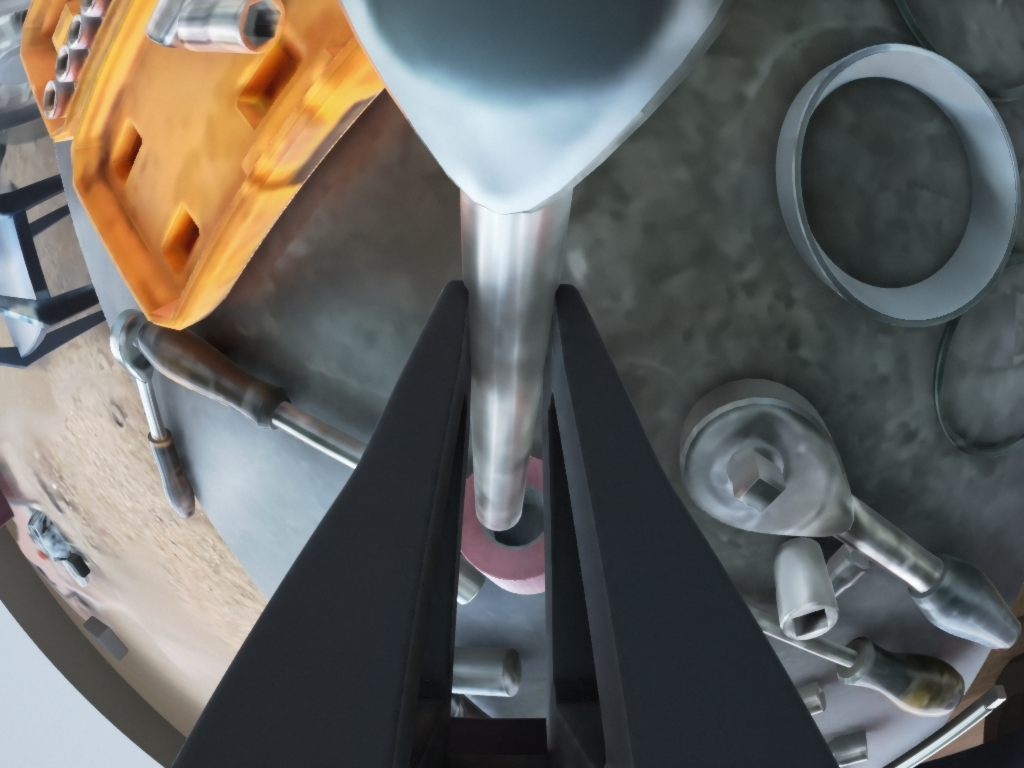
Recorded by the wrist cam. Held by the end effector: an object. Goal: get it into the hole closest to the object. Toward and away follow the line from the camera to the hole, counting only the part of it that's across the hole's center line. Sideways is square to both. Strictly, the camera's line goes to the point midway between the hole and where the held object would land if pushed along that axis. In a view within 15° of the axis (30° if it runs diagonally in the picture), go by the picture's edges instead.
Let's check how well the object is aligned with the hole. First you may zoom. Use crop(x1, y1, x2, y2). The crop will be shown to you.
crop(410, 420, 560, 570)
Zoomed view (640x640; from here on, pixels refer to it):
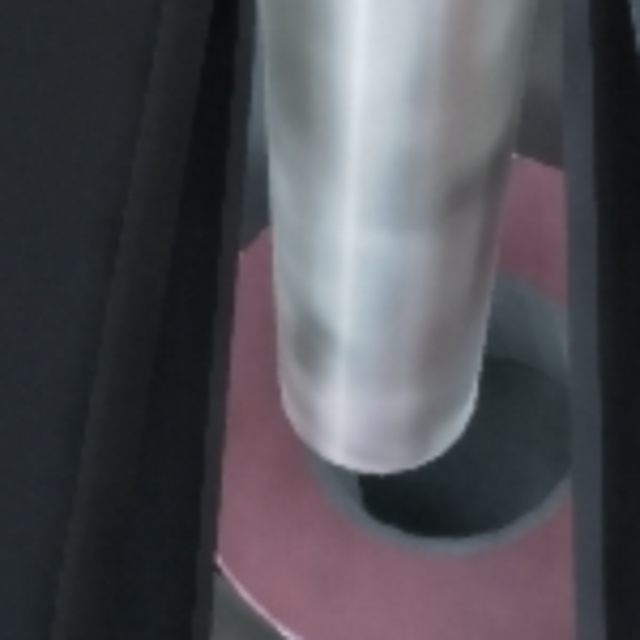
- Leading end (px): (378, 391)
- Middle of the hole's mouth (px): (449, 406)
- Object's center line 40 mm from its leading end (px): (396, 66)
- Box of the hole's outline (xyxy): [316, 279, 585, 538]
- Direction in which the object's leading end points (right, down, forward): [-0.05, 0.62, 0.79]
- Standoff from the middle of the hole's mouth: 4 mm
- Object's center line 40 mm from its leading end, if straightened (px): (252, 164)
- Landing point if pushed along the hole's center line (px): (386, 407)
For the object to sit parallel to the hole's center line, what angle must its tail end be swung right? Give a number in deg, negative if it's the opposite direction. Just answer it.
-12
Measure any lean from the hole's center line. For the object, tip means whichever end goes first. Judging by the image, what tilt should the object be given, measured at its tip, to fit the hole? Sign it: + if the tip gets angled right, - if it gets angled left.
12°
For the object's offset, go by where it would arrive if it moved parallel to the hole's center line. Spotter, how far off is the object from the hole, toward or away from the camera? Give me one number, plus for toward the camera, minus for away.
-2 mm
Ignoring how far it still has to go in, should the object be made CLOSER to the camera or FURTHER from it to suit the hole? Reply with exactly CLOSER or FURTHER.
CLOSER
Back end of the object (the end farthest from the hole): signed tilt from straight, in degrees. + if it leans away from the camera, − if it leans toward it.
3°
